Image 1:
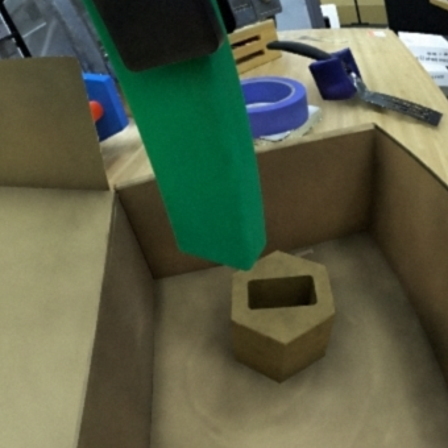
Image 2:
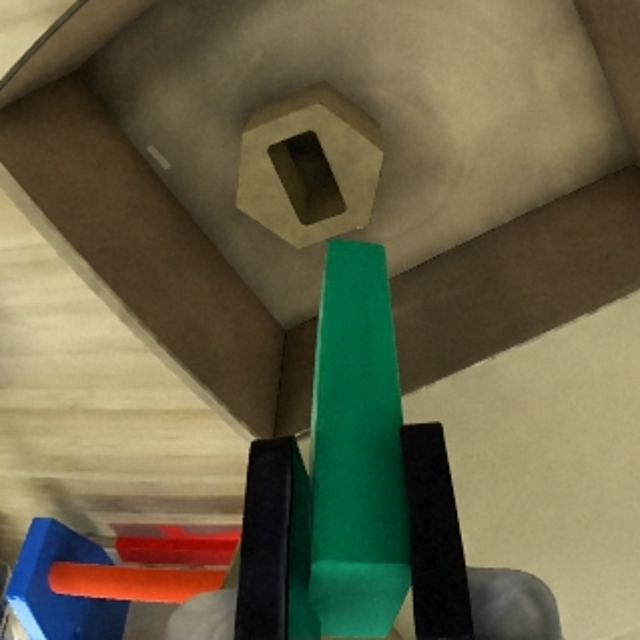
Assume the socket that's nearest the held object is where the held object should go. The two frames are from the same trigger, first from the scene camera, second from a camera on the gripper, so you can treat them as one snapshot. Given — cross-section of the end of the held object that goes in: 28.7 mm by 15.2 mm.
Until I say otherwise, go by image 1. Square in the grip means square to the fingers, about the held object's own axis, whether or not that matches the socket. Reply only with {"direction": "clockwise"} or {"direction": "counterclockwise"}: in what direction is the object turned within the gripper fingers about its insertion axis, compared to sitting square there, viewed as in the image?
{"direction": "clockwise"}

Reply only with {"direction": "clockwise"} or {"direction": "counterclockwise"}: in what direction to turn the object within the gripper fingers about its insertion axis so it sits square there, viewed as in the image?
{"direction": "counterclockwise"}

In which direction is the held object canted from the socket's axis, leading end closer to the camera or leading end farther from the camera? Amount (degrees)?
0°

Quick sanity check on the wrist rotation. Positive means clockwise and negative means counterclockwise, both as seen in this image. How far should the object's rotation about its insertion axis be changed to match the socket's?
-28°

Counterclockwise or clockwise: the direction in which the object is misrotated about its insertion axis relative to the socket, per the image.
clockwise

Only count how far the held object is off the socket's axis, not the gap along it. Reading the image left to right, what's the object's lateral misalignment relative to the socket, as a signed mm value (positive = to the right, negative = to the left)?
-22 mm

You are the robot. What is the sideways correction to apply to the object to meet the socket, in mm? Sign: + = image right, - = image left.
+22 mm

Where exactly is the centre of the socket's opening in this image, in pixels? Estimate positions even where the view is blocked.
(281, 292)

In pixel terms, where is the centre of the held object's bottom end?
(221, 246)

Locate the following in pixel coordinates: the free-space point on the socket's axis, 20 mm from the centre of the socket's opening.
(281, 257)

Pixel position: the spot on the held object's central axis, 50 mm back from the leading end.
(187, 107)

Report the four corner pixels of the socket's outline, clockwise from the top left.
(247, 280), (312, 274), (317, 304), (247, 309)

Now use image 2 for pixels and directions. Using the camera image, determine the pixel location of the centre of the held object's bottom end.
(350, 286)

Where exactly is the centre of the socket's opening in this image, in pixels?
(307, 179)

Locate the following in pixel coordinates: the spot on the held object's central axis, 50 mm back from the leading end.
(350, 423)

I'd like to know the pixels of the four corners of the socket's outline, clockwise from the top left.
(264, 147), (313, 128), (348, 211), (302, 227)

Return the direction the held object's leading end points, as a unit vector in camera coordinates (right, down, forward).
[-0.05, -0.64, 0.77]

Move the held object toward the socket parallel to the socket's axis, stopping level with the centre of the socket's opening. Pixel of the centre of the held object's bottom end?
(350, 231)

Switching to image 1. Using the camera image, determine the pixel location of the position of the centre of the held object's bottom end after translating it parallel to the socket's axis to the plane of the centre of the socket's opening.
(231, 306)
